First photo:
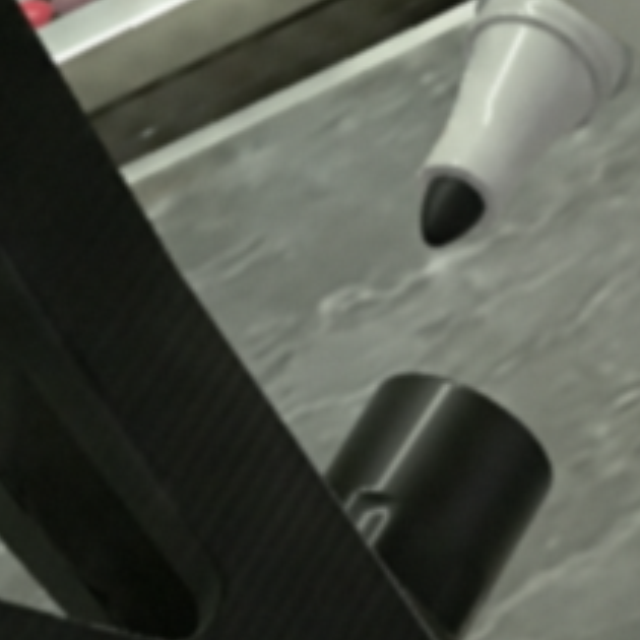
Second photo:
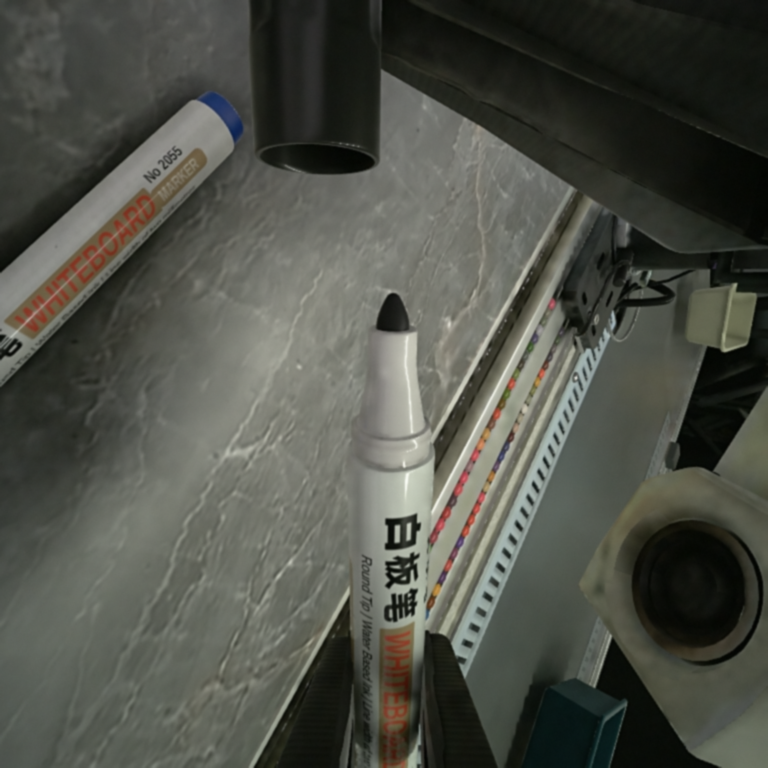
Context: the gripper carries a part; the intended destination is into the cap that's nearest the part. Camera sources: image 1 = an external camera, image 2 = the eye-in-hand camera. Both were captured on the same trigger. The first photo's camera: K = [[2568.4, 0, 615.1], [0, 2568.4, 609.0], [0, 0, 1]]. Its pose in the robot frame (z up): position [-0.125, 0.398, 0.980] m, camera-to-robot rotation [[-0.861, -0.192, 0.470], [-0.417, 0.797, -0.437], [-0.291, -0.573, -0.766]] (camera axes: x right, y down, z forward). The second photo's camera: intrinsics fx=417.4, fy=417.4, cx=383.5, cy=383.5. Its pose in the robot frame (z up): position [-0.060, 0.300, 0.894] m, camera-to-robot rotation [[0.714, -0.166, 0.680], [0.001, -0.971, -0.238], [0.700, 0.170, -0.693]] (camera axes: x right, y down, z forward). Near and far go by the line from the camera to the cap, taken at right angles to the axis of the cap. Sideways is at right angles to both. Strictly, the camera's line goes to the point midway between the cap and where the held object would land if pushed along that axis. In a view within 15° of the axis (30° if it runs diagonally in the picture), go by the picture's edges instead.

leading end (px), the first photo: (429, 243)
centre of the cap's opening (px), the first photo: (464, 438)
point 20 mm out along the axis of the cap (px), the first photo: (586, 234)
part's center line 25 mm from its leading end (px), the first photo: (560, 29)
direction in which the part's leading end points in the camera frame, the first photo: [-0.37, 0.75, -0.54]
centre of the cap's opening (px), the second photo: (318, 161)
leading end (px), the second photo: (393, 292)
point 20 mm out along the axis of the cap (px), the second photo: (322, 335)
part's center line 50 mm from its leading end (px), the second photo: (388, 578)
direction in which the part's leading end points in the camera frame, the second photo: [0.01, -0.94, -0.35]
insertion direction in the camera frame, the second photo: [0.02, -0.97, -0.25]
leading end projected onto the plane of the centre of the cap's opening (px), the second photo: (395, 172)
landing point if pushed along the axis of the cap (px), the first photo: (335, 392)
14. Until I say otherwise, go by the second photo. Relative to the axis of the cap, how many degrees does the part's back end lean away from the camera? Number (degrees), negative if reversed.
5.9
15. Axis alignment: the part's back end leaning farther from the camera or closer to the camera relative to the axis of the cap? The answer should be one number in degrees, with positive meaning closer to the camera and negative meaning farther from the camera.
-5.9
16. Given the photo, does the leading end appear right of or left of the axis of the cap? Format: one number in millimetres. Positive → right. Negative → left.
9.3
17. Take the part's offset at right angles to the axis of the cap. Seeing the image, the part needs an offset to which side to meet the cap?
The left
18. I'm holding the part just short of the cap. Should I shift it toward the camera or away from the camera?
I should shift it toward the camera.
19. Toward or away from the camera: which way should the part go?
Toward the camera
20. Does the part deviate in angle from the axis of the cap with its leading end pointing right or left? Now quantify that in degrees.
left, 0.7°
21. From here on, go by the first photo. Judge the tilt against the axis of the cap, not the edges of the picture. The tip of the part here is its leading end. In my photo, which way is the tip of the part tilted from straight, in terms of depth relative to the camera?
Toward the camera
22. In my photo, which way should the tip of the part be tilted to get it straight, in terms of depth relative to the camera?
Away from the camera
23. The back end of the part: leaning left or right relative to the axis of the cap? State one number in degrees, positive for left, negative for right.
0.9
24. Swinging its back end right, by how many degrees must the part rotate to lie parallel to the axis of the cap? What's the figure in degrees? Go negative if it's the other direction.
0.9
